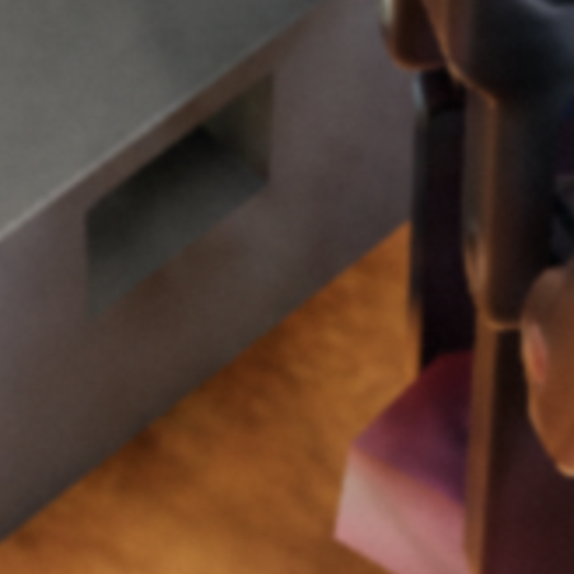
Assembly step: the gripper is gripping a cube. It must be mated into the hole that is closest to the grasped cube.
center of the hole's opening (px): (180, 196)
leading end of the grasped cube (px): (421, 412)
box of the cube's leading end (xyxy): [334, 285, 510, 537]
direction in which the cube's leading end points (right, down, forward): [-0.77, -0.58, 0.28]
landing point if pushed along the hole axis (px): (188, 202)
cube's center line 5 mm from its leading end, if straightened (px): (459, 446)
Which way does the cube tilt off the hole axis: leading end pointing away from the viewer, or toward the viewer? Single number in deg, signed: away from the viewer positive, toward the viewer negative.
-4
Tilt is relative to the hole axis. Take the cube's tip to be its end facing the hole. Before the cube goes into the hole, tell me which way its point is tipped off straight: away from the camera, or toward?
Toward
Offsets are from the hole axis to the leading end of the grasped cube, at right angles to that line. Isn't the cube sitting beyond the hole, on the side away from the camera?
Yes
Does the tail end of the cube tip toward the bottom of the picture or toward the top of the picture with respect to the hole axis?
up
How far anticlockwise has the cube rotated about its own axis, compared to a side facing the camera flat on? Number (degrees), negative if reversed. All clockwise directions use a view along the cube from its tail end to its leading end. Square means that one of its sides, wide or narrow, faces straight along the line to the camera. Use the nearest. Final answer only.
-28
